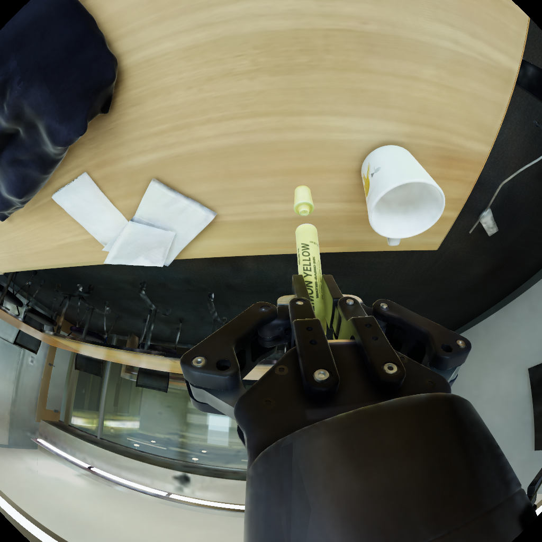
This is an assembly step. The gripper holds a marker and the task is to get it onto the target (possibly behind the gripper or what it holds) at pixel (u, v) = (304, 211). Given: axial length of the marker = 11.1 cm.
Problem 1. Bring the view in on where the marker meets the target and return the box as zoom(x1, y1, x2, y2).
zoom(250, 180, 350, 280)
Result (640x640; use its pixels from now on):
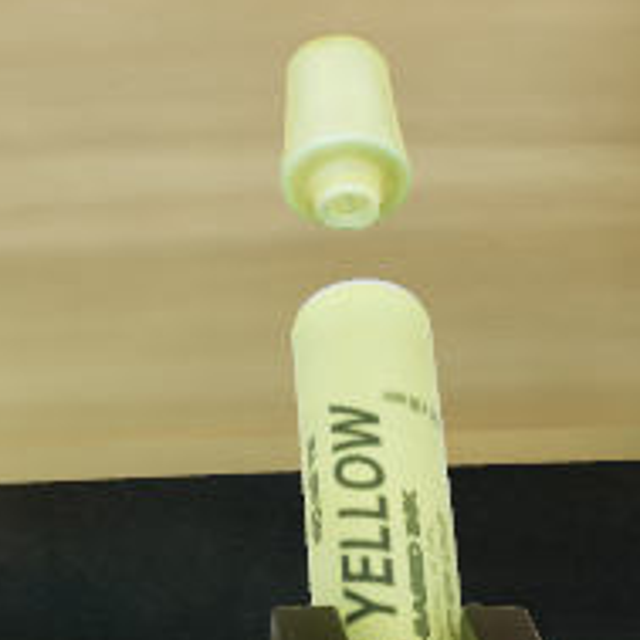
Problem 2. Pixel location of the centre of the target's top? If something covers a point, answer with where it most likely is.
[347, 201]
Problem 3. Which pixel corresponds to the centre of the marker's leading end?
[360, 323]
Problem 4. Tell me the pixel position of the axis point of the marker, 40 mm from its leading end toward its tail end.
[384, 574]
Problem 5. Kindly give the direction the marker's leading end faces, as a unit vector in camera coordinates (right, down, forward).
[0.01, -0.84, 0.55]
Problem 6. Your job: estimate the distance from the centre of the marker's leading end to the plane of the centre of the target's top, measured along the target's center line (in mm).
21 mm
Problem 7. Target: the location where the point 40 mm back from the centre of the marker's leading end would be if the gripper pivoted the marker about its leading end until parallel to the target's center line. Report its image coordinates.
[376, 580]
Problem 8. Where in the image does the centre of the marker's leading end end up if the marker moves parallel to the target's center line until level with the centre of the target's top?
[351, 213]
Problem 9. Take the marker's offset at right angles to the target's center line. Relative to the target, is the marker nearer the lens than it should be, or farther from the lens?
Farther
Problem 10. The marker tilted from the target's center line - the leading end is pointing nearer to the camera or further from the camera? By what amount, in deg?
further, 1°
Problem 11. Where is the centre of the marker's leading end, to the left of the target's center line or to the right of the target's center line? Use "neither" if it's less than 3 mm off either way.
neither
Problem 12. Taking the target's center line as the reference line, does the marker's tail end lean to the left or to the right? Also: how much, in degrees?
right, 1°
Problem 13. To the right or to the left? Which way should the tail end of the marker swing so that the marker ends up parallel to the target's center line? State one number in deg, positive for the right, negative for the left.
-1
